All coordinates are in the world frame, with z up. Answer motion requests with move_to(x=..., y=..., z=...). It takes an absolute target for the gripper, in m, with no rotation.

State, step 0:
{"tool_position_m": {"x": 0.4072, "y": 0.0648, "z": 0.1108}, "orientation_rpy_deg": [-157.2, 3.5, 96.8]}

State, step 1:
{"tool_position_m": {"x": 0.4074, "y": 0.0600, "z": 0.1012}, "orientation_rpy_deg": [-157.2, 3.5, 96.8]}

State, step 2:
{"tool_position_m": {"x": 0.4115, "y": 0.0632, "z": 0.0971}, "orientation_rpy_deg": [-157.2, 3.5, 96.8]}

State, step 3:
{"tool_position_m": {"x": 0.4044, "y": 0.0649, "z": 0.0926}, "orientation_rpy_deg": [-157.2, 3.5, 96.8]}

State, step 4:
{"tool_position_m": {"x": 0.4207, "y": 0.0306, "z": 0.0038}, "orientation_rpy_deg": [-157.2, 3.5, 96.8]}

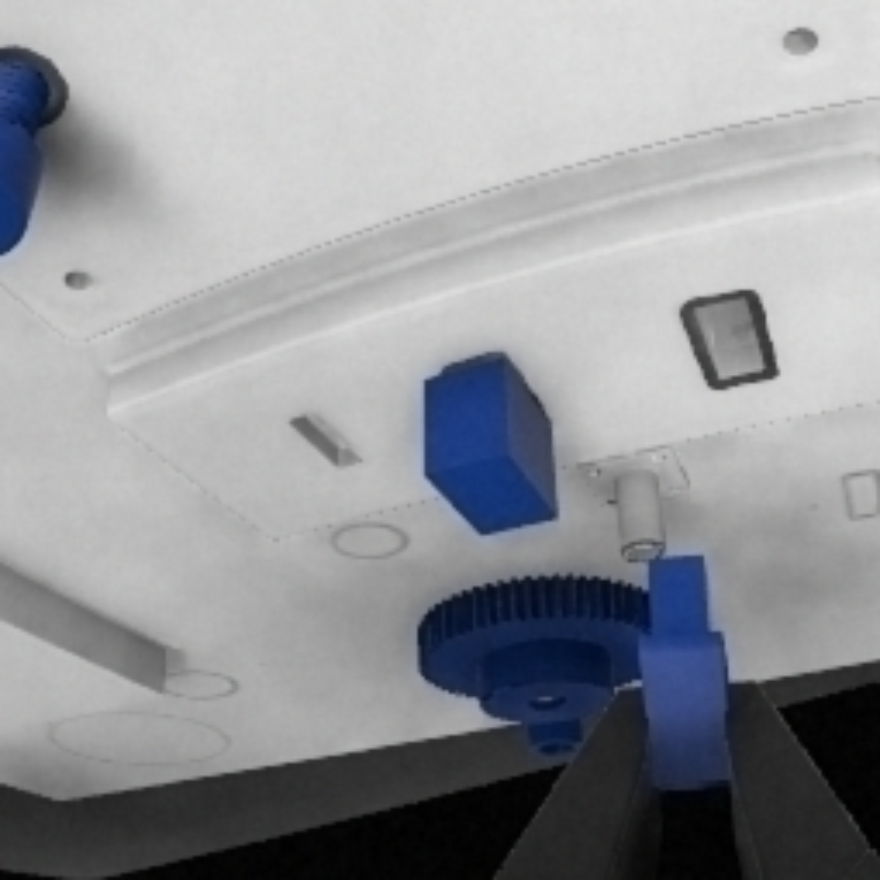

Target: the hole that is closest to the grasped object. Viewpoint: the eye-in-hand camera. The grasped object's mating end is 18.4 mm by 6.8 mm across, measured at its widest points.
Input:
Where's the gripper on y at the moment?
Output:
0.0306 m
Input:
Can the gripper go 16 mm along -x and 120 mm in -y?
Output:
move_to(x=0.4047, y=-0.0894, z=0.0038)
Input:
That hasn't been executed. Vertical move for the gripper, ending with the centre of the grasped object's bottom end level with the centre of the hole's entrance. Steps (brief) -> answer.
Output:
Now at {"x": 0.4207, "y": 0.0306, "z": 0.0038}
Move by {"x": 0.0000, "y": 0.0000, "z": -0.0359}
x: 0.4207 + 0.0000 = 0.4207
y: 0.0306 + 0.0000 = 0.0306
z: 0.0038 - 0.0359 = -0.0321
So: move_to(x=0.4207, y=0.0306, z=-0.0321)
